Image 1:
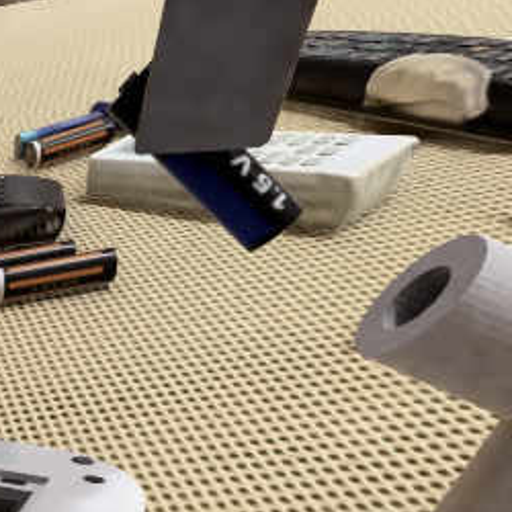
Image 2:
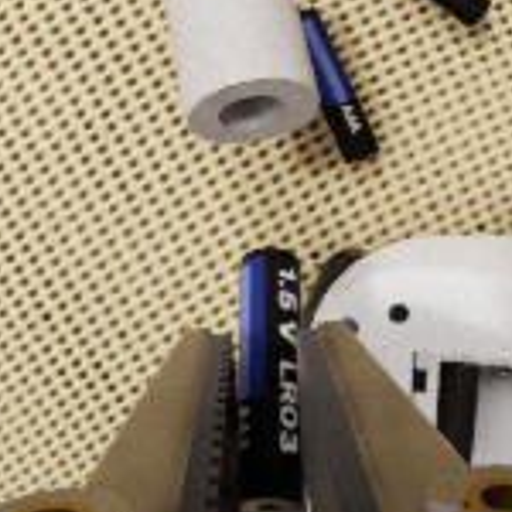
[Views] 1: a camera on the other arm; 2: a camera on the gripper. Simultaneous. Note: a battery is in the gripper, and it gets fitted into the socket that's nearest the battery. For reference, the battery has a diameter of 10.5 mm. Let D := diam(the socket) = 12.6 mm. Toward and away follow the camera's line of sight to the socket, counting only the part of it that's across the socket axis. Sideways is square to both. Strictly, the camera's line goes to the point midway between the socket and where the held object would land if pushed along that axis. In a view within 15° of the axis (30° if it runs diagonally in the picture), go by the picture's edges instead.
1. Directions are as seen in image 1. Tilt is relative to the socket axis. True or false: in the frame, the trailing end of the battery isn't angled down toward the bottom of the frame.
True

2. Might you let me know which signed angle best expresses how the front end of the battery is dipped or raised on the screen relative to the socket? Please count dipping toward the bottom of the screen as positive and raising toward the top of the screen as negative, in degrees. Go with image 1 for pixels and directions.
+17°

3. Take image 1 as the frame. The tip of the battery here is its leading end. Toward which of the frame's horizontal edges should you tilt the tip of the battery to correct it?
Toward the top edge

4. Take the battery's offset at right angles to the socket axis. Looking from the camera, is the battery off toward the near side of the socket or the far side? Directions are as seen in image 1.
Far side

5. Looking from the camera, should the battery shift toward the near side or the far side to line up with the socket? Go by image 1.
Near side

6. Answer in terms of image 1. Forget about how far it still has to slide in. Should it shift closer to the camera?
Yes

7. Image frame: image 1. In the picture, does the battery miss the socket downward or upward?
It misses upward in the picture.
